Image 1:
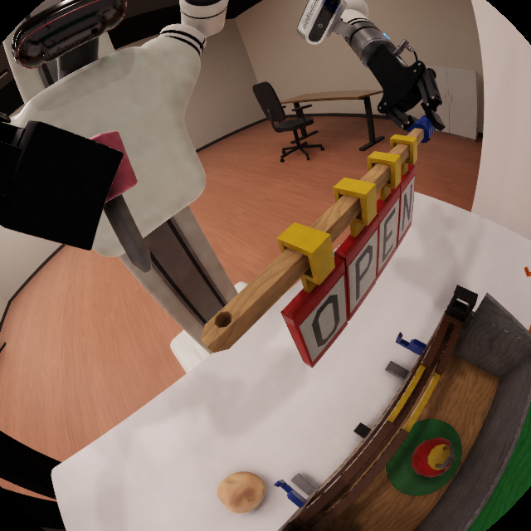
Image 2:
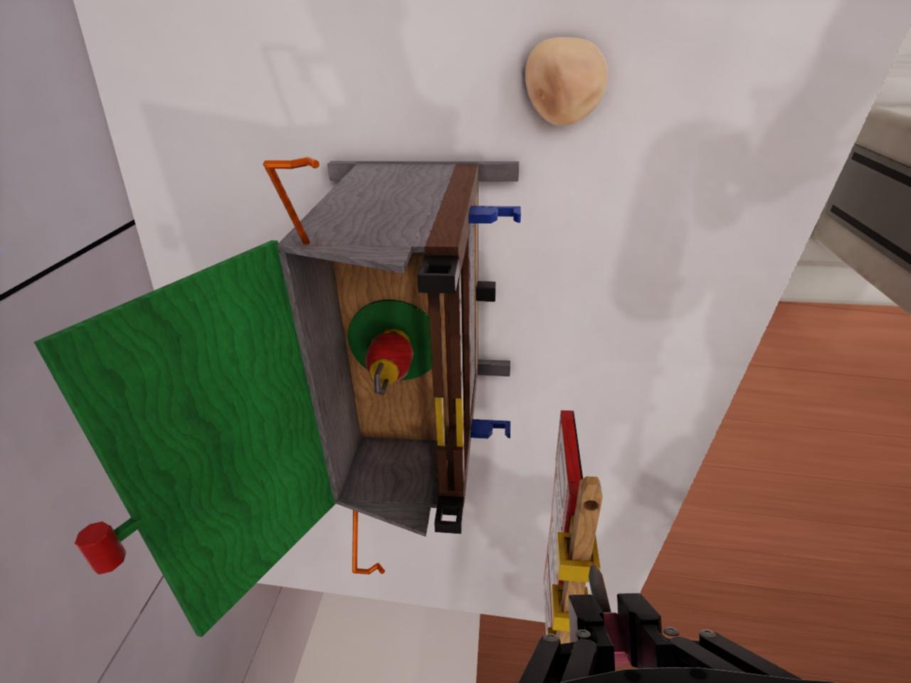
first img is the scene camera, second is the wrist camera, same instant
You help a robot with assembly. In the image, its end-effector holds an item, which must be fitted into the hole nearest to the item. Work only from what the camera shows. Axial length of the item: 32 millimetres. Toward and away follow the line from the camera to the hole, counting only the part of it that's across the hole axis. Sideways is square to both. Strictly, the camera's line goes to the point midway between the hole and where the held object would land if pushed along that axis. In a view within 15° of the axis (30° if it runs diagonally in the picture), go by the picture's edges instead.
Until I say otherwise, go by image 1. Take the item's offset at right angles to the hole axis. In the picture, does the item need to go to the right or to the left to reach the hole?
It needs to go to the right.

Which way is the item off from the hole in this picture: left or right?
left

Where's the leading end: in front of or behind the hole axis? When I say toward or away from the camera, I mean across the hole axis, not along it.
in front

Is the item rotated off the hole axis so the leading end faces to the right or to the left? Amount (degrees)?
left, 8°

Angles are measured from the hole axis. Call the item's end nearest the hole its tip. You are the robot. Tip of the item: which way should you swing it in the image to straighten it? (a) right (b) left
a

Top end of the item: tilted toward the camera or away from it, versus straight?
Away

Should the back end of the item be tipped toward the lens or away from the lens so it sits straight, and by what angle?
Toward the lens, 7°
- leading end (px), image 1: x=148, y=270
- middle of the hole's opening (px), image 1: x=223, y=319
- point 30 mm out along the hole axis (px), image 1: x=178, y=258
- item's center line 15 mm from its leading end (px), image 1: x=118, y=214
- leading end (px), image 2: x=593, y=565
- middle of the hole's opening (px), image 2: x=590, y=505
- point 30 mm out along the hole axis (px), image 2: x=599, y=567
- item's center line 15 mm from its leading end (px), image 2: x=602, y=607
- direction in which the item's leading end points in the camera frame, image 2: [-0.02, -0.66, 0.75]
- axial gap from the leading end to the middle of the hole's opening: 35 mm
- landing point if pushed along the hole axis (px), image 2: x=582, y=492
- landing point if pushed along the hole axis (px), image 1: x=212, y=342
